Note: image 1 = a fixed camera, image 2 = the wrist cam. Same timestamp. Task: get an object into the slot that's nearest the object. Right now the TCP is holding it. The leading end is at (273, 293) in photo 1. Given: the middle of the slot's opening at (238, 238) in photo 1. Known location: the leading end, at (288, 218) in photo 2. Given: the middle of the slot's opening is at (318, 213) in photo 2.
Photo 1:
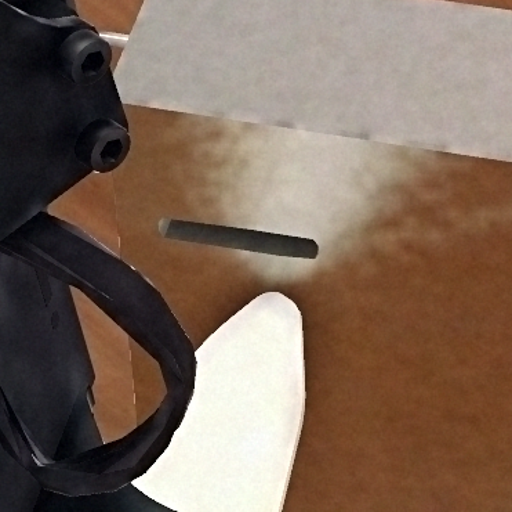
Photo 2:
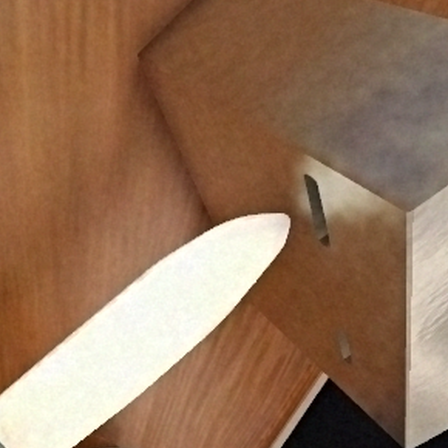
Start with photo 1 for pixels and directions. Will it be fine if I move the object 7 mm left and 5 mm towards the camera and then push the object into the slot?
Not yet. Twist the object 21° clockwise, as seen from its tail end. Then make that move, and push it straight in.
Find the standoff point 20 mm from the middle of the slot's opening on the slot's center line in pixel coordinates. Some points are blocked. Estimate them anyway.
(196, 349)
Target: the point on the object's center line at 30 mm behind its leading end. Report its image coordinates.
(209, 462)
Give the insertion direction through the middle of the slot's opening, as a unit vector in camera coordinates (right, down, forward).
[0.22, -0.67, 0.71]
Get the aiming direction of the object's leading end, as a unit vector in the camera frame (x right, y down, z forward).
[0.23, -0.67, 0.71]
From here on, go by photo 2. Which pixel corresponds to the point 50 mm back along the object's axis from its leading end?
(100, 361)
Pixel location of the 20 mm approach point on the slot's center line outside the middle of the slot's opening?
(227, 281)
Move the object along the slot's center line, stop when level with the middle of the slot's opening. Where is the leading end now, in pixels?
(296, 212)
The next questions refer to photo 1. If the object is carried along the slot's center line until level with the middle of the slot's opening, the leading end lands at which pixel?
(277, 283)
